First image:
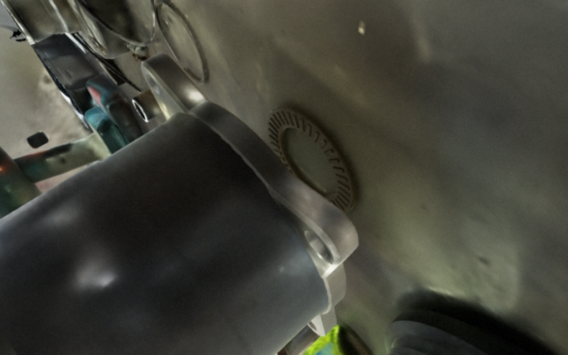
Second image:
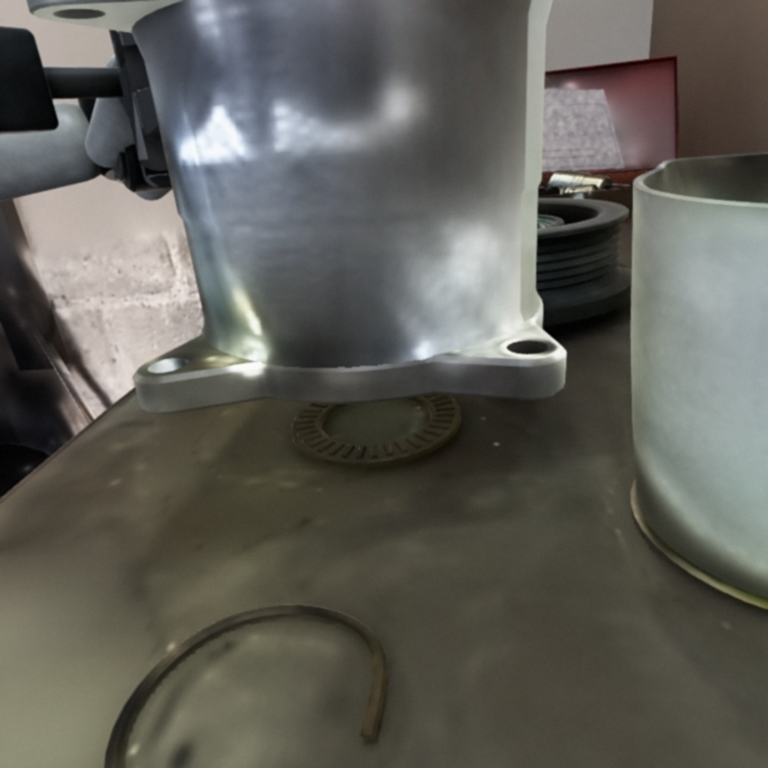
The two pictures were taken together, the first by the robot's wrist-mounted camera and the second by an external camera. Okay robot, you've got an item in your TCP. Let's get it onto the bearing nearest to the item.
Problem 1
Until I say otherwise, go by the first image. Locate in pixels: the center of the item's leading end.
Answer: (256, 200)

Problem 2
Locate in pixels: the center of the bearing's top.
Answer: (305, 164)

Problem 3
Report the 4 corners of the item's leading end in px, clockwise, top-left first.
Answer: (156, 42), (366, 227), (337, 327), (207, 188)

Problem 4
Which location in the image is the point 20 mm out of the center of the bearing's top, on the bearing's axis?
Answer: (276, 185)

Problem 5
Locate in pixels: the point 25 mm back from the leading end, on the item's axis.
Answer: (216, 231)

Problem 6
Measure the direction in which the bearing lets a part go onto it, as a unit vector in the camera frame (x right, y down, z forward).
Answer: [0.76, -0.55, 0.36]

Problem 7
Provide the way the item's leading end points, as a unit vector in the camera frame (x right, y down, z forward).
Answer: [0.75, -0.56, 0.35]

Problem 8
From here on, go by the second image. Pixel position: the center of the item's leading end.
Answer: (372, 336)

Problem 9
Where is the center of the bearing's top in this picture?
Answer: (375, 413)

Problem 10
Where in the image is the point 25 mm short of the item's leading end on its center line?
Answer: (366, 268)

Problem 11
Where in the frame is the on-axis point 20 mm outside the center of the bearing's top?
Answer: (369, 366)

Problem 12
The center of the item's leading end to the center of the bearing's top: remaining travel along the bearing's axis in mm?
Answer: 32 mm

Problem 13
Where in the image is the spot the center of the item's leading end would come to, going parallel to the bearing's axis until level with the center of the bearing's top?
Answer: (381, 414)

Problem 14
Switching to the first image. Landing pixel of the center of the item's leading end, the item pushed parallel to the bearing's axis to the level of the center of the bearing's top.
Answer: (304, 166)

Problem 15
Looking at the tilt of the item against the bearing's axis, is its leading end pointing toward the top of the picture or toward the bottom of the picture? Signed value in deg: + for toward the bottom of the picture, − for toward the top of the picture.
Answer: -1

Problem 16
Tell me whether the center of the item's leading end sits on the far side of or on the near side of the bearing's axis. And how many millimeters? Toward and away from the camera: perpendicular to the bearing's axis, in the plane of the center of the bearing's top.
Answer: Far side, 3 mm

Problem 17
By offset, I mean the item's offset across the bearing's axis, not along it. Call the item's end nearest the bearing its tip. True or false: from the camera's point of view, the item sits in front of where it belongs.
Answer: False

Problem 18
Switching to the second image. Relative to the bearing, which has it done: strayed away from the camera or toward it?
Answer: toward

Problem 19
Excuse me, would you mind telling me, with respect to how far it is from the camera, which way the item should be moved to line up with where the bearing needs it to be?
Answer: Farther from the camera
